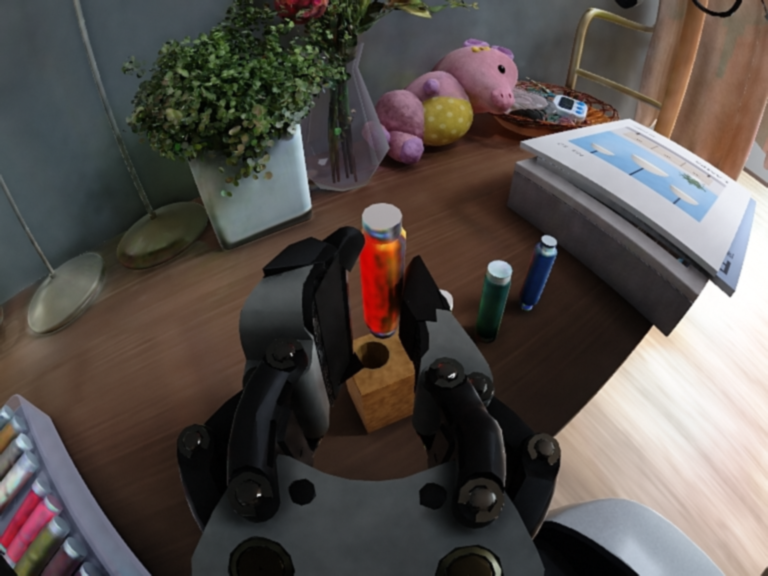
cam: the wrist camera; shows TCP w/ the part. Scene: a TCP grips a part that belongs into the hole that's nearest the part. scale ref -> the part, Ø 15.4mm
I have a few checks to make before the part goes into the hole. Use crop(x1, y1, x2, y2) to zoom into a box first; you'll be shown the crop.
crop(270, 220, 480, 430)
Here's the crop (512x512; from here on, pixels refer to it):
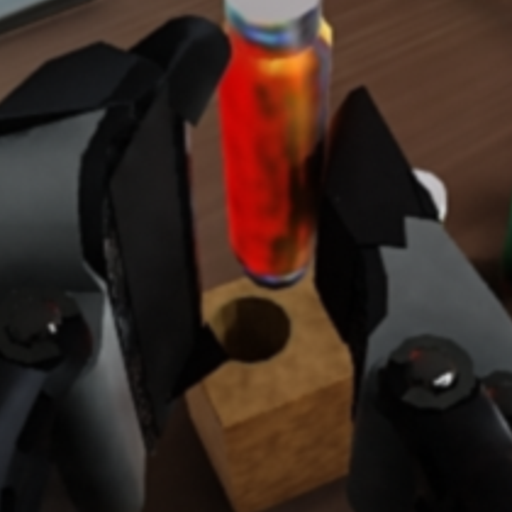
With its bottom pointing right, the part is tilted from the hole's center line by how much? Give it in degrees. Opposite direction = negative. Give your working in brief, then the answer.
Bottom at (275, 260)
50 mm back along its center line: (273, 62)
If it were straight, that would be at (266, 39)
The difference has a component of 5.6 px right
At about 7.37 px/mm, that's 5.6 / 7.37 = 0.8 mm
Its tail end leans asin(0.8 / 50) = 1° that way, so its bottom points left
Final answer: -1
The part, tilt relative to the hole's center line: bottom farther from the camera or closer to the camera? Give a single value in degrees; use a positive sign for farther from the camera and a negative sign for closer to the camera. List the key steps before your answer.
Bottom at (275, 260)
50 mm back along its center line: (273, 62)
If it were straight, that would be at (266, 39)
The difference has a component of 22.8 px closer to the camera
At about 4.62 px/mm, that's 22.8 / 4.62 = 4.9 mm
Its tail end leans asin(4.9 / 50) = 6° that way, so its bottom points farther from the camera
Final answer: 6
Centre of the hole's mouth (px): (250, 328)
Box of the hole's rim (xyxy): [210, 296, 290, 363]
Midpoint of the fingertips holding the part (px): (273, 130)
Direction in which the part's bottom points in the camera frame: [0.00, 0.62, 0.79]
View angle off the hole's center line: 33°
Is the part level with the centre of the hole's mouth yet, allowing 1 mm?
No
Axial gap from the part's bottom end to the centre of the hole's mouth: 21.8 mm
